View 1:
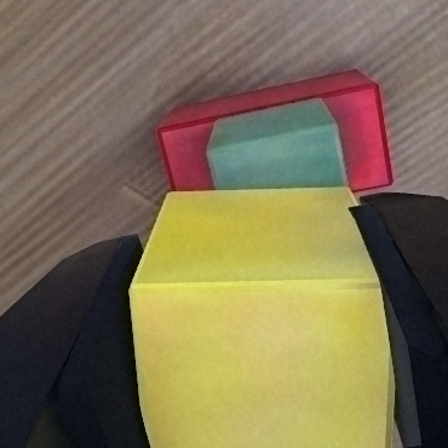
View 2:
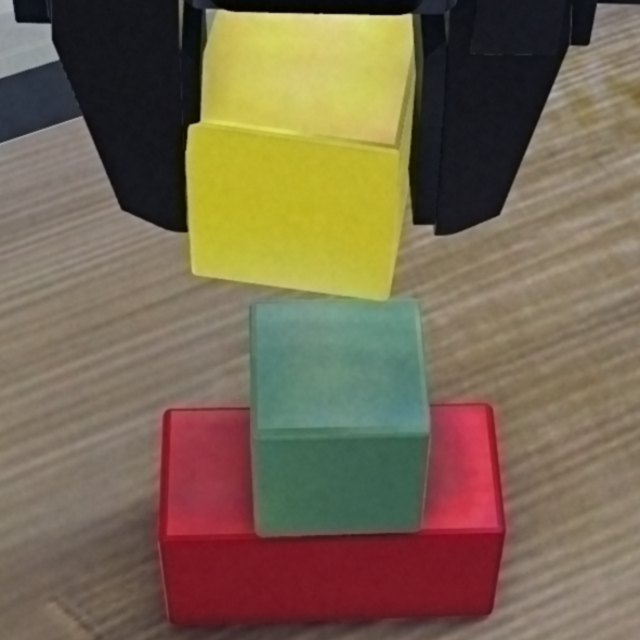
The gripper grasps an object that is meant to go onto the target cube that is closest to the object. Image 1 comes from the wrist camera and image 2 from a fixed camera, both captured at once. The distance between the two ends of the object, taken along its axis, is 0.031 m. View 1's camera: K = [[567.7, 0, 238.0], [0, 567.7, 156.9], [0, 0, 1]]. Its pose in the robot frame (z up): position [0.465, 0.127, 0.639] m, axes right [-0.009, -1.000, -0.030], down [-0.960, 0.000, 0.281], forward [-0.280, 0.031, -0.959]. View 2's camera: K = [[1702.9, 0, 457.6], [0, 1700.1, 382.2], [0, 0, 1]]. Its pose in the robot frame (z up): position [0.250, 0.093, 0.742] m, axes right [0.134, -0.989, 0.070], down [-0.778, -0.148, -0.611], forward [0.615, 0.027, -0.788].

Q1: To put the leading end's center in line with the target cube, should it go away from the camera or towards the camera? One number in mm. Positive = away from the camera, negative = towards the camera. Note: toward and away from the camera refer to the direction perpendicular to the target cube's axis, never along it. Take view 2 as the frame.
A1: -1
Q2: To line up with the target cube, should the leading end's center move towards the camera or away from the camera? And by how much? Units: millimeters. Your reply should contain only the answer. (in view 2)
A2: 1 mm towards
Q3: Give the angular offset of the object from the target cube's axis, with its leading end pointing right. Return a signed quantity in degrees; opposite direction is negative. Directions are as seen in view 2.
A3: -1.0
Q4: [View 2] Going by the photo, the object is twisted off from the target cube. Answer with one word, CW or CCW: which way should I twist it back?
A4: CCW
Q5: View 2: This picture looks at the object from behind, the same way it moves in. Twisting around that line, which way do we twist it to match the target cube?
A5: Counterclockwise.
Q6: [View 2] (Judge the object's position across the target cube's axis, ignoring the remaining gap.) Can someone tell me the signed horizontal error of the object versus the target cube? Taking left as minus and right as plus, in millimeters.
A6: -5 mm
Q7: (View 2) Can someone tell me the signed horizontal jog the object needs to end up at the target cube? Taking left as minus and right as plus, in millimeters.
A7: +5 mm
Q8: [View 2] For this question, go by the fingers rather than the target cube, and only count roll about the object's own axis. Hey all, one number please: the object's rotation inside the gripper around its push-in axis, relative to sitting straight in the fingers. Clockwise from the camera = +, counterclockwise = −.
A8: 10.1°
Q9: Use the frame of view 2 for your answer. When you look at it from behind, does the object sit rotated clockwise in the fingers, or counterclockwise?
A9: clockwise
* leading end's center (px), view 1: (260, 271)
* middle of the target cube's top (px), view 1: (283, 198)
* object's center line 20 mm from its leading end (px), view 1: (263, 343)
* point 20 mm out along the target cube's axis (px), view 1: (288, 236)
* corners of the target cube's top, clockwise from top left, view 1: (203, 149), (337, 120), (360, 246), (234, 270)
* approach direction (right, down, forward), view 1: [0.03, -0.28, 0.96]
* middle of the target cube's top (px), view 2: (338, 362)
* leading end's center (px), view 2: (305, 218)
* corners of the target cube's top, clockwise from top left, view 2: (248, 296), (420, 293), (432, 432), (249, 437)
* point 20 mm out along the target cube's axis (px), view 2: (340, 282)
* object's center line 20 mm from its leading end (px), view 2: (308, 120)
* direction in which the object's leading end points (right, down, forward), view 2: [-0.09, 0.61, 0.79]
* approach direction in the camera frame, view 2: [-0.07, 0.61, 0.79]
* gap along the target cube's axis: 33 mm
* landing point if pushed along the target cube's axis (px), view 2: (305, 358)
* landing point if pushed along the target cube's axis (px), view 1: (259, 199)
